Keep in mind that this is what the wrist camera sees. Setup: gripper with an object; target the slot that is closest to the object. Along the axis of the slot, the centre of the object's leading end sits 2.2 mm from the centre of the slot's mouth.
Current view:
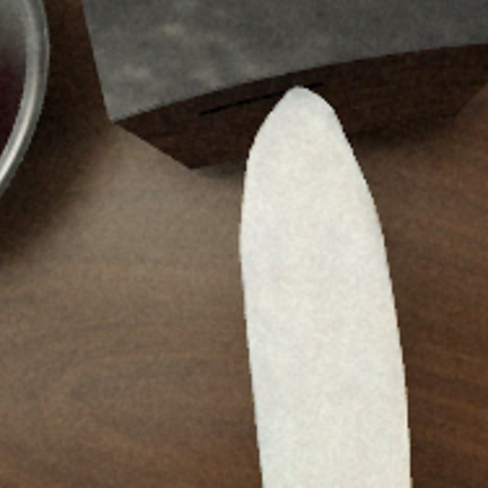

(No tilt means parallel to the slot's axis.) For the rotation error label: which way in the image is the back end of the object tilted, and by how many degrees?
Left, 9°

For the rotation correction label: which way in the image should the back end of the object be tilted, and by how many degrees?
Right, 9°

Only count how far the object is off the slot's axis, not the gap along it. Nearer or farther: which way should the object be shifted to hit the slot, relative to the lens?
Farther
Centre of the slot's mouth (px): [260, 98]
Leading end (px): [299, 87]
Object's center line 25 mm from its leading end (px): [309, 232]
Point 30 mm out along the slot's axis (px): [298, 254]
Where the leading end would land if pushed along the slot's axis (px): [296, 75]
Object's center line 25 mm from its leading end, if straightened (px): [334, 229]
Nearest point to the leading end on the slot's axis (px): [263, 109]
